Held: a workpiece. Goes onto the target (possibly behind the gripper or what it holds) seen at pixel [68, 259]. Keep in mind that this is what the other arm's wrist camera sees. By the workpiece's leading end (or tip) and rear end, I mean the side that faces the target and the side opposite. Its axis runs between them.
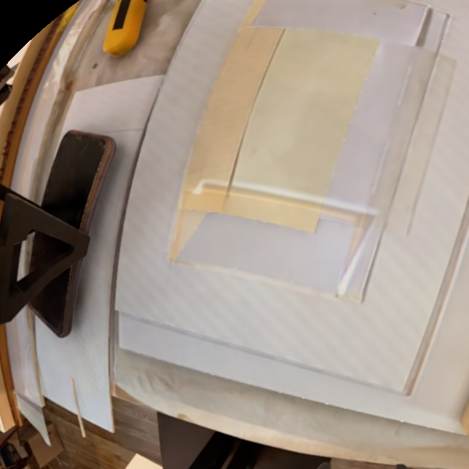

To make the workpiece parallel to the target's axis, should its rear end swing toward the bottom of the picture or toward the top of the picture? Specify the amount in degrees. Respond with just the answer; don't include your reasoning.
Down, 1°

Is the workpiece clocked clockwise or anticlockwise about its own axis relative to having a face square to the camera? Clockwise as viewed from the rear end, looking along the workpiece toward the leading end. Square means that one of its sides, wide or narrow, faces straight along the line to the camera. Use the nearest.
Clockwise

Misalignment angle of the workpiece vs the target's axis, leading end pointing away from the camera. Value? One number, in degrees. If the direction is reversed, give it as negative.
-5

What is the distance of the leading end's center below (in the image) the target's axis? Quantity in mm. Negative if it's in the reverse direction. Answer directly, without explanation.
-21.7

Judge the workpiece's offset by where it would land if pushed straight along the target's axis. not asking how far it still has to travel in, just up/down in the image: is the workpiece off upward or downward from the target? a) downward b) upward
b

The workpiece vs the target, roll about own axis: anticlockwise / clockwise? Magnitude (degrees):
Clockwise, 11°

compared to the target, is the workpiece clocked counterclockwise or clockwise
clockwise

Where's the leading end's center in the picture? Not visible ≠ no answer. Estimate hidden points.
(63, 232)

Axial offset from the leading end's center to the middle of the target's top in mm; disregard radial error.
4.9 mm

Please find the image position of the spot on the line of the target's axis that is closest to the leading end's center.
(63, 260)

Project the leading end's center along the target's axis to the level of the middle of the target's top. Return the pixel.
(68, 231)
